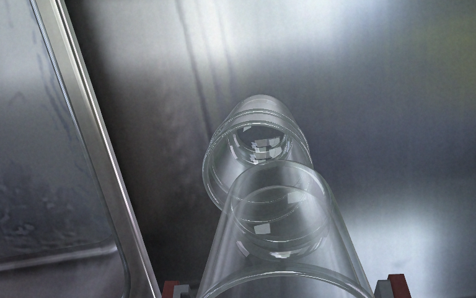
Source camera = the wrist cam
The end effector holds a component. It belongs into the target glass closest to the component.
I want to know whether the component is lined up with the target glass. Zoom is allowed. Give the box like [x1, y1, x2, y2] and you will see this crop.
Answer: [130, 18, 410, 298]
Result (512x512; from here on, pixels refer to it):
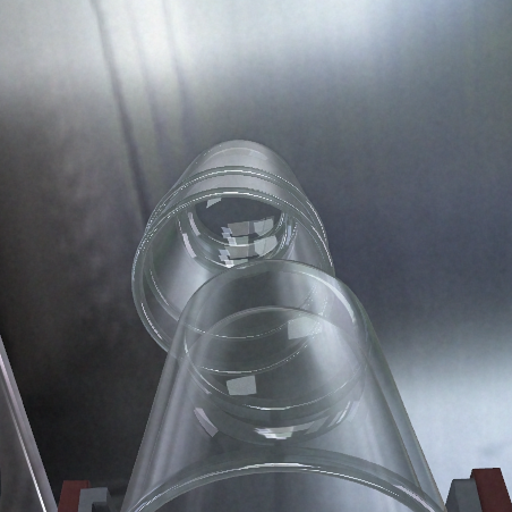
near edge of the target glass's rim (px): [233, 197]
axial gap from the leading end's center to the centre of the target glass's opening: 0.0364 m
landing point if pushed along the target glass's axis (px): [270, 270]

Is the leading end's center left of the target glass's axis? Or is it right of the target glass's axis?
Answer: right

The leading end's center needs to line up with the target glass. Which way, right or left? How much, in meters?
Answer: left, 0.0094 m

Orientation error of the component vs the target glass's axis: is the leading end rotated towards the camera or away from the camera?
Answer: towards

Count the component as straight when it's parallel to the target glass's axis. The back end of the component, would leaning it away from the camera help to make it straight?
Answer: No

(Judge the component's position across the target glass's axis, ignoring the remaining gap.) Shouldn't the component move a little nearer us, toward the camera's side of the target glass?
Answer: No
